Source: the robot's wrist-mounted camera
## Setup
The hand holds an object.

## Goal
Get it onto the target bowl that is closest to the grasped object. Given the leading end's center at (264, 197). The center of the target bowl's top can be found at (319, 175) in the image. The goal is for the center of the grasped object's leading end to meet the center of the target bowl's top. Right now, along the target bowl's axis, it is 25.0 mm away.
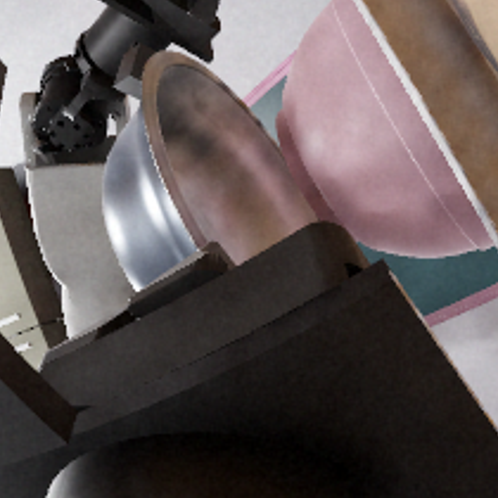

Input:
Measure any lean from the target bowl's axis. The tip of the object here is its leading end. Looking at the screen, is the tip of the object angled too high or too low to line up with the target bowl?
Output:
Too high
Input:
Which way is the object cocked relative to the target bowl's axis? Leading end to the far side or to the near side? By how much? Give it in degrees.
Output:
Far side, 4 degrees
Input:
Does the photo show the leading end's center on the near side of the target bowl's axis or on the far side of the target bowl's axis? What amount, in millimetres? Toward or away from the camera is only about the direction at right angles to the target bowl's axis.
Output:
Hard to tell from this view: probably between 14.0 mm to the near side and 2.0 mm to the far side. A closer look or another angle would help.
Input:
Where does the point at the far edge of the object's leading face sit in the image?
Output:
(302, 177)
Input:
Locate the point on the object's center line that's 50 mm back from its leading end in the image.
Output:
(175, 248)
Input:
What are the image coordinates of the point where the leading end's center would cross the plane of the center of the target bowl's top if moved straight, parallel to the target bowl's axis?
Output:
(312, 170)
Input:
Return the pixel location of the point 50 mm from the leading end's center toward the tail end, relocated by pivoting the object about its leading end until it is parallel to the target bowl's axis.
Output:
(177, 244)
